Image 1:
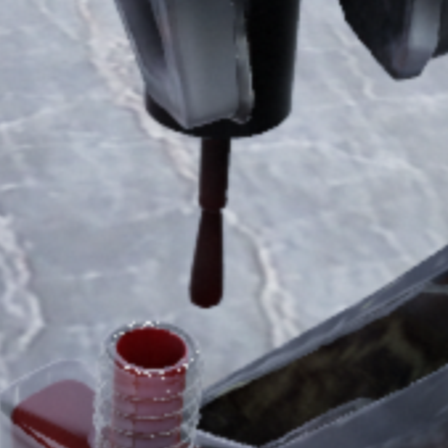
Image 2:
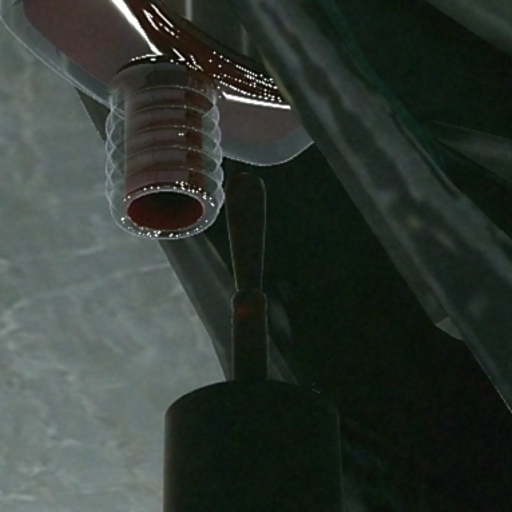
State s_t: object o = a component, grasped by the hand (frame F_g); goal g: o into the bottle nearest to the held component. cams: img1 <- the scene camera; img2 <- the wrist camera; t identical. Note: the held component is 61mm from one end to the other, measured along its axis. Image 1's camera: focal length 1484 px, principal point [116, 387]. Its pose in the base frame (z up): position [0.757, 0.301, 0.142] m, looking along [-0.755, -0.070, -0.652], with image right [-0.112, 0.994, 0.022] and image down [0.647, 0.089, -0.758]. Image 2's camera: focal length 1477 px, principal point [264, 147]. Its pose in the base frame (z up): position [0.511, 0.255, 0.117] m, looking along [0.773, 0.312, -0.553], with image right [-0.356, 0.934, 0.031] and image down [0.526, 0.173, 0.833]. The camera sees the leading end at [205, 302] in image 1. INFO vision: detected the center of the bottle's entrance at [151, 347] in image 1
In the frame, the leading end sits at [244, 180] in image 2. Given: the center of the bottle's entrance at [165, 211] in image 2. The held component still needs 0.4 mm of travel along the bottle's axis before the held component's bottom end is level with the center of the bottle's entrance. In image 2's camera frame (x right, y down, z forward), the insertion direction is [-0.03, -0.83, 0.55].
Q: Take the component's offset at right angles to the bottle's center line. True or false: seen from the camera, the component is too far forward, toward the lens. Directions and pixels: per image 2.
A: True

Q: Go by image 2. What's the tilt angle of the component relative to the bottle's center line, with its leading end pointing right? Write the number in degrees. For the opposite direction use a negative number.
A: 0

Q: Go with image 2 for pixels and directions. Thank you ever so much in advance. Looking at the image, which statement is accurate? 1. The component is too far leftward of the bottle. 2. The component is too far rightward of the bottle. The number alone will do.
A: 2

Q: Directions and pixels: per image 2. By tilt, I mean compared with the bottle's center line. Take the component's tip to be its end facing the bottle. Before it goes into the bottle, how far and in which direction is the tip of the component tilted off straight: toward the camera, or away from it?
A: 2° away from the camera

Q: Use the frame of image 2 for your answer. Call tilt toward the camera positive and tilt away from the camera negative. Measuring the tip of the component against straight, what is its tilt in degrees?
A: -2°
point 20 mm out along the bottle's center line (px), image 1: [158, 193]
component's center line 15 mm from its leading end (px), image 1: [211, 187]
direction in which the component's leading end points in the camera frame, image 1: [-0.01, 0.78, 0.62]
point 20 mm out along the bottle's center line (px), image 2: [163, 397]
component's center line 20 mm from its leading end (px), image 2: [248, 366]
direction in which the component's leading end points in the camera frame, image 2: [-0.02, -0.81, 0.59]
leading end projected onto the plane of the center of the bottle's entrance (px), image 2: [244, 177]
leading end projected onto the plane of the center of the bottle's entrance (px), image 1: [205, 304]
